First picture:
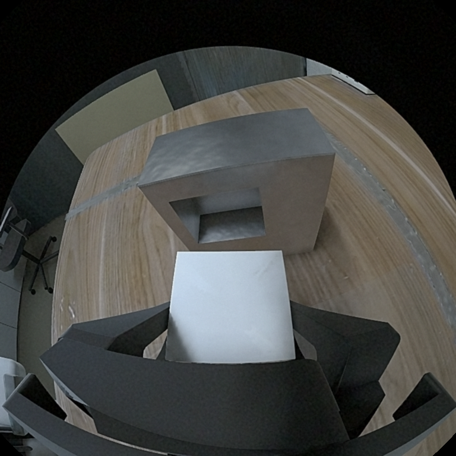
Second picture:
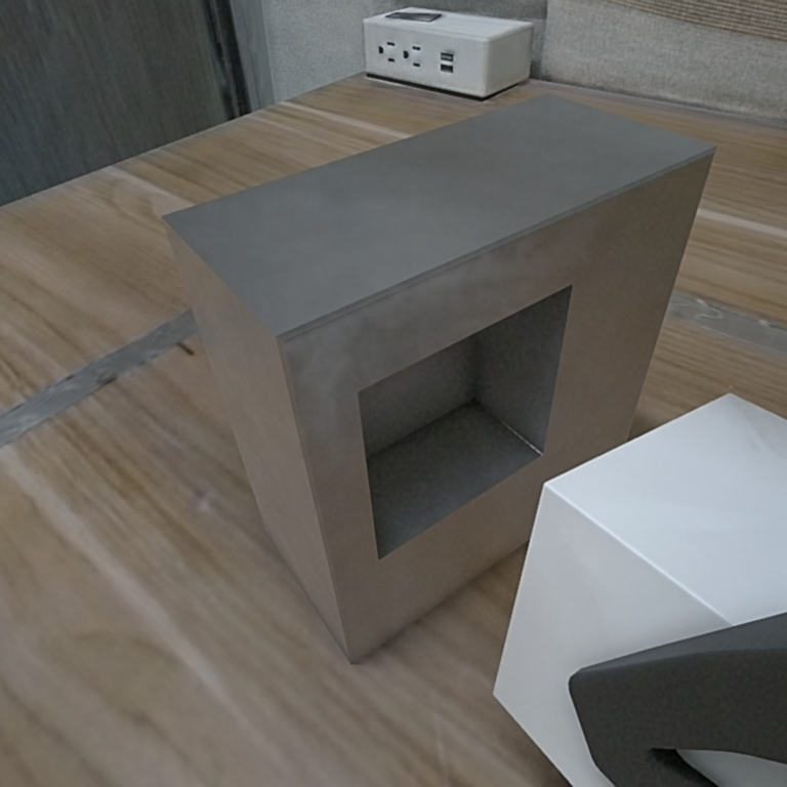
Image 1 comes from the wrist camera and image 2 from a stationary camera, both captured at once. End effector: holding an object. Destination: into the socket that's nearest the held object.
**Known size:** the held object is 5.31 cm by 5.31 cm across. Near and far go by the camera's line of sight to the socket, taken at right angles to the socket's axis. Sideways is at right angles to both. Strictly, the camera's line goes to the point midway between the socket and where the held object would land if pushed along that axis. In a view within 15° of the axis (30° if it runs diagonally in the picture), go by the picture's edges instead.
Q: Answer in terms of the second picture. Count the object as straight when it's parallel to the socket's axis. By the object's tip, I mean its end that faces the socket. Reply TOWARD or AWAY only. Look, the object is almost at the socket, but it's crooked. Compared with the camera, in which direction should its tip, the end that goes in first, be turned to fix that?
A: TOWARD
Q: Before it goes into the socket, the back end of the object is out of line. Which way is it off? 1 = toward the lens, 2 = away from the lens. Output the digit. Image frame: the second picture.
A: 1
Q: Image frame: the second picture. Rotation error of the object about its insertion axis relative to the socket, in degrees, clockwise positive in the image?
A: +12
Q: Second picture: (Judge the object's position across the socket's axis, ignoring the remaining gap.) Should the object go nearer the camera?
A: Yes
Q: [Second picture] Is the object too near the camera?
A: No
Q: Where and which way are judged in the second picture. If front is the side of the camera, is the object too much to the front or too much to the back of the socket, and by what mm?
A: Too much to the back, 4.6 mm.
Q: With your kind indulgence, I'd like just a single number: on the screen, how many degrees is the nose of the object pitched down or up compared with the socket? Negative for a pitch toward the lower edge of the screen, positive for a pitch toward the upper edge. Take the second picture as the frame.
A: -4°
